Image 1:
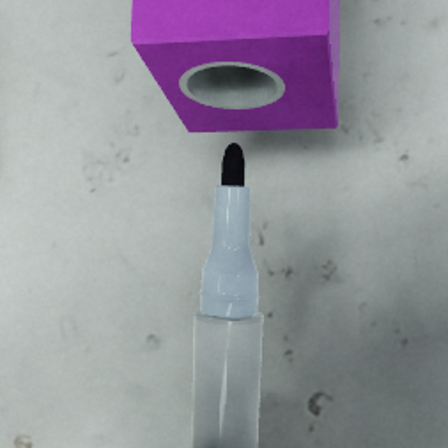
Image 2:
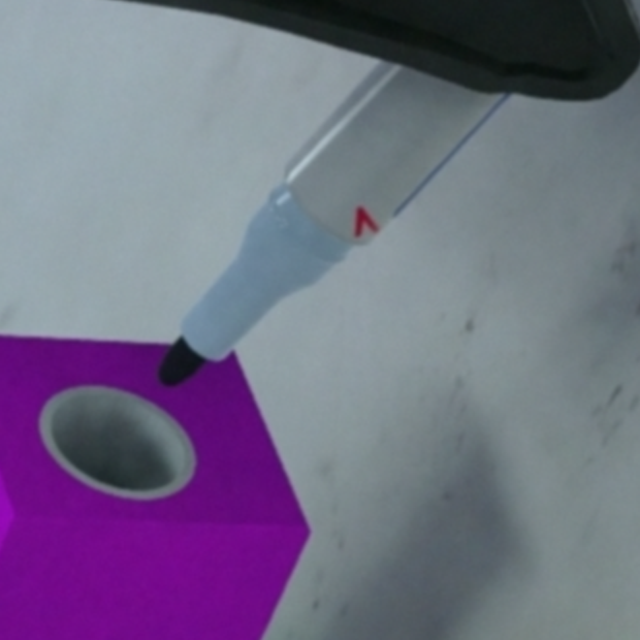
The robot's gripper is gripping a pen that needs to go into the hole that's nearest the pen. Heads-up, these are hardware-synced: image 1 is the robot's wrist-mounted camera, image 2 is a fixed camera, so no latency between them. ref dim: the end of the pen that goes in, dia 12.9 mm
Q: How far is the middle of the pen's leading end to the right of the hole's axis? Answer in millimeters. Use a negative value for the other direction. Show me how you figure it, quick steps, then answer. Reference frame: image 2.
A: Leading end at [161, 382], hole at [117, 441]
Gap along the axis ≈ 9.2 mm
Pushed straight in, it lands at [136, 441]
Its miss has a component of 17.5 px right
Scale that way ≈ 8.76 px/mm
Offset = 17.5 / 8.76 = 2.0 mm
Final answer: 2.0

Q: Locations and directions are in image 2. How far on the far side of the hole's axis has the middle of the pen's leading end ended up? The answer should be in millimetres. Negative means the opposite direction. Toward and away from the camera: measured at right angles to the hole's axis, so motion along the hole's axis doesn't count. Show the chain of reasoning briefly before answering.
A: Image 2: leading end at [161, 382], hole at [117, 441]
Image 1: leading end at [234, 143], hole at [232, 87]
Let g be the gap along the axis, d the offset away from image 2's camera, and s the offset to the right in image 2
s ≈ 2.0 mm
In image 2 it looks 8.1 mm out along the axis: 0.79 g + 0.62 d = 8.1
In image 1 it looks 0.6 mm across the axis (right is positive): 0.94 d - 0.34 s = 0.6
Solving: g = 9.2 mm, d = 1.4 mm
Final answer: 1.4

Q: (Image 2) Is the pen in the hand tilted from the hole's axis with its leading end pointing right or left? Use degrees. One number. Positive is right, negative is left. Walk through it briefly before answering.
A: Leading end at [161, 382]
30 mm back along its center line: [323, 208]
If it were straight, that would be at [247, 181]
The difference has a component of 81.2 px right
At about 9.11 px/mm, that's 81.2 / 9.11 = 8.9 mm
Its back end leans asin(8.9 / 30) = 17° that way, so its leading end points left
Final answer: -17

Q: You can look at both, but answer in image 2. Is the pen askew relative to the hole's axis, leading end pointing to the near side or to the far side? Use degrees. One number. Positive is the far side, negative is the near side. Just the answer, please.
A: -6
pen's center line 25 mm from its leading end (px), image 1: [229, 281]
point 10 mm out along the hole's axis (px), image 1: [230, 142]
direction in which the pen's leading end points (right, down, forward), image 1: [0.04, -0.97, -0.24]
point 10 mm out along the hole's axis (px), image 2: [144, 377]
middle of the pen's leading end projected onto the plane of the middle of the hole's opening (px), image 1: [235, 93]
